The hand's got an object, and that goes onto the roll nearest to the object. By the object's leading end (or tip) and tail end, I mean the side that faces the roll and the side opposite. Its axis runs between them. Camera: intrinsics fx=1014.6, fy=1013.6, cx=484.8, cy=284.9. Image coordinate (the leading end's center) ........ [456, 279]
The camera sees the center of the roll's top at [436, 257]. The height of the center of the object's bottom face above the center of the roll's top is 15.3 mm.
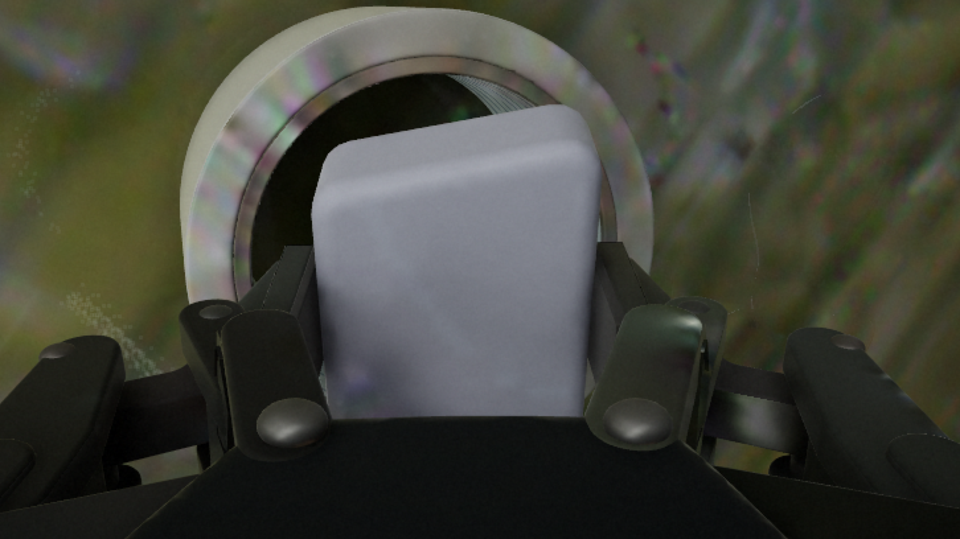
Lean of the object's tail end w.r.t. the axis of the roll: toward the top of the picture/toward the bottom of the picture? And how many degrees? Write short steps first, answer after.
Leading end at [456, 279]
20 mm back along its center line: [457, 334]
If it were straight, that would be at [486, 308]
The difference has a component of 25.4 px toward the bottom of the picture
At about 5.46 px/mm, that's 25.4 / 5.46 = 4.7 mm
Its tail end leans asin(4.7 / 20) = 14° that way, so its leading end points toward the top of the picture
Final answer: 14° down

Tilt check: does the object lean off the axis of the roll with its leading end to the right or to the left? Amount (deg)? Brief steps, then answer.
Leading end at [456, 279]
20 mm back along its center line: [457, 334]
If it were straight, that would be at [486, 308]
The difference has a component of 28.0 px to the left
At about 5.53 px/mm, that's 28.0 / 5.53 = 5.1 mm
Its tail end leans asin(5.1 / 20) = 15° that way, so its leading end points to the right
Final answer: 15° right

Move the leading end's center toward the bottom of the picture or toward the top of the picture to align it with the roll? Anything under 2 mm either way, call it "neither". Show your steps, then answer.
Leading end at [456, 279], roll at [436, 257]
Gap along the axis ≈ 15.3 mm
Pushed straight on, it lands at [436, 260]
Its miss has a component of 3.0 px toward the bottom of the picture
Scale that way ≈ 4.71 px/mm
Offset = 3.0 / 4.71 = 0.6 mm
Final answer: neither

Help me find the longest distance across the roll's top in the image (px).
486

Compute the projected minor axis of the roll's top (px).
451

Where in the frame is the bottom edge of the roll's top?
[439, 478]

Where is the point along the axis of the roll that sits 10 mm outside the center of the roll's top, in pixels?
[449, 269]

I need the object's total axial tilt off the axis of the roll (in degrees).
20
